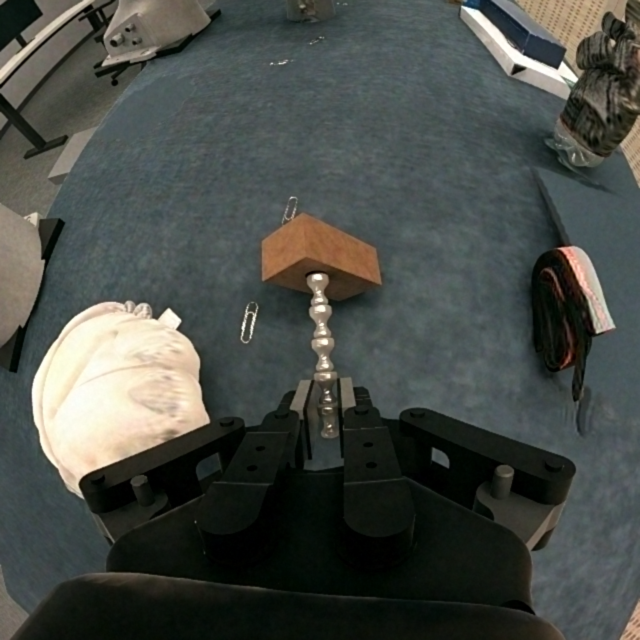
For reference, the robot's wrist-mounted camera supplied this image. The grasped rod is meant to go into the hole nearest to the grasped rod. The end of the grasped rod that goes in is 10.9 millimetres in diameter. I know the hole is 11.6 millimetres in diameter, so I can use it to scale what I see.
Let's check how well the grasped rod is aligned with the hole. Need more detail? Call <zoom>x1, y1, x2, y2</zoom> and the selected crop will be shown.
<zoom>250, 230, 360, 340</zoom>
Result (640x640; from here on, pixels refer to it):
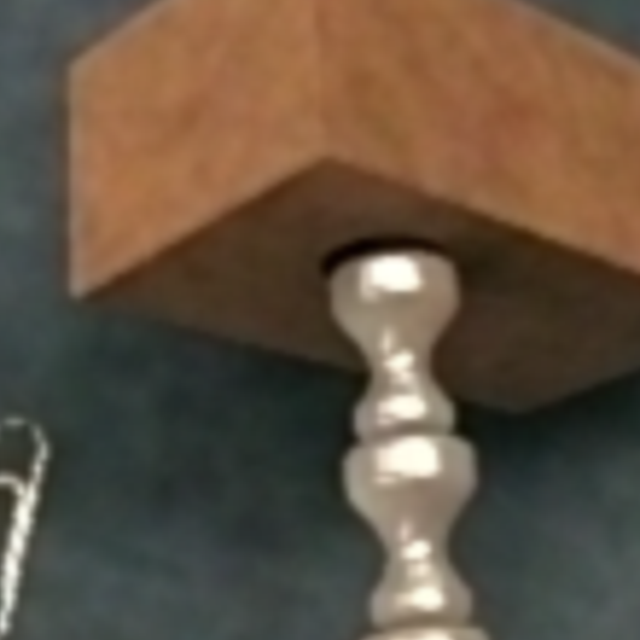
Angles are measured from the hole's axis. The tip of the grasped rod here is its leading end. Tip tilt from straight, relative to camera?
5.4° toward the camera.
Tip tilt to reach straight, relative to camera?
5.4° away from the camera.
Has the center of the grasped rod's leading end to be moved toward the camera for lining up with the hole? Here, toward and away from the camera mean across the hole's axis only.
No
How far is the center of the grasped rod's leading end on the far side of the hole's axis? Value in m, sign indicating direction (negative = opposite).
-0.0039
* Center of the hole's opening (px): [384, 262]
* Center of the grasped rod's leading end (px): [392, 268]
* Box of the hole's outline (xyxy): [319, 235, 449, 288]
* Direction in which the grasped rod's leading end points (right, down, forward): [-0.08, -0.98, 0.18]
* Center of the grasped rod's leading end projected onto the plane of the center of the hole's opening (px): [390, 244]
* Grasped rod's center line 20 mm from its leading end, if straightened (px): [411, 487]
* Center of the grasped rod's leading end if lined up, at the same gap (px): [386, 286]
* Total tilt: 5.4°
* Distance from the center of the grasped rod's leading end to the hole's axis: 0.0040 m
